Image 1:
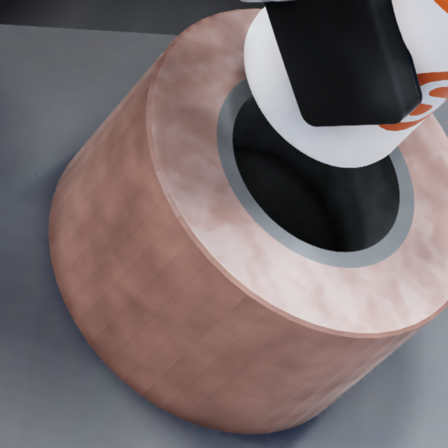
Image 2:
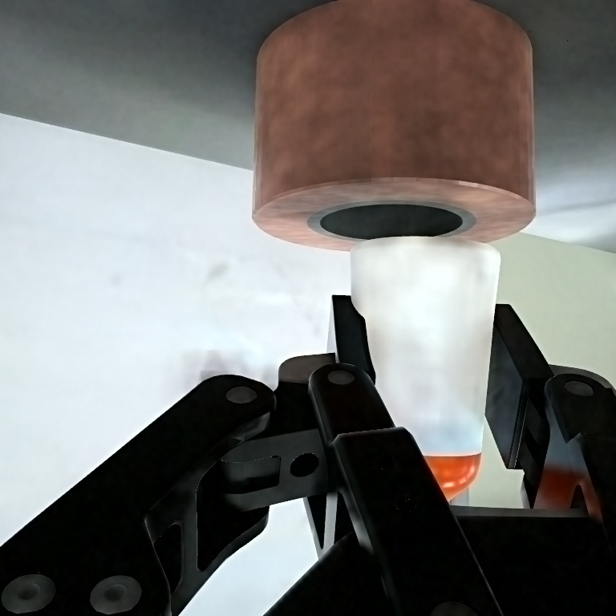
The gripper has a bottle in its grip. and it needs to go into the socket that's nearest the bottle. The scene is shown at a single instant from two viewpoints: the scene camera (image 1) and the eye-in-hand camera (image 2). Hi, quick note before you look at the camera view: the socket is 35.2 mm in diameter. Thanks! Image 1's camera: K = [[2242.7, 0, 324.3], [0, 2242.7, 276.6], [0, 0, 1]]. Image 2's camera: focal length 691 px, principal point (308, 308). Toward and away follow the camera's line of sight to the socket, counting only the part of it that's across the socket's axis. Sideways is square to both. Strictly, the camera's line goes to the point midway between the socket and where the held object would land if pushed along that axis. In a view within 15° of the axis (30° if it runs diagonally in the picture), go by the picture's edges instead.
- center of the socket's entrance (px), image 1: (317, 166)
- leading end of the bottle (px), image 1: (320, 86)
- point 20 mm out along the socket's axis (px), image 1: (376, 108)
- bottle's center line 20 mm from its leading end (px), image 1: (383, 32)
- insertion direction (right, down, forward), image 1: [-0.51, 0.47, 0.72]
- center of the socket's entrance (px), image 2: (390, 224)
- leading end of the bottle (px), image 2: (424, 247)
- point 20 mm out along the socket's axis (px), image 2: (390, 303)
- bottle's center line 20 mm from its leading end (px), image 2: (420, 332)
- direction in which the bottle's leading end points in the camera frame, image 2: [0.05, -1.00, 0.06]
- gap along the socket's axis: 8 mm
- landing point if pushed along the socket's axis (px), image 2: (424, 213)
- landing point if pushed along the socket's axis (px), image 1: (298, 109)

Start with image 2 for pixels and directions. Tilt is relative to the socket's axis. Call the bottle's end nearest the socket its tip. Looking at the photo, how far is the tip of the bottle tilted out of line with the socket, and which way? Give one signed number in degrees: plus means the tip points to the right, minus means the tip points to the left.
2°

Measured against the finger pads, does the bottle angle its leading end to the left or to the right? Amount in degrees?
1 degree right

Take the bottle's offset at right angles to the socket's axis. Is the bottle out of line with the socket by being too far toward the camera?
Yes

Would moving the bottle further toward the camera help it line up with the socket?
No

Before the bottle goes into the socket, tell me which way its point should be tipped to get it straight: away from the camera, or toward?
Away

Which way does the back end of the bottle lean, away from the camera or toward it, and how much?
Away from the camera, 4 degrees.

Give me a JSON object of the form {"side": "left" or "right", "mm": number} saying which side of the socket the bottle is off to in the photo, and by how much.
{"side": "right", "mm": 8}
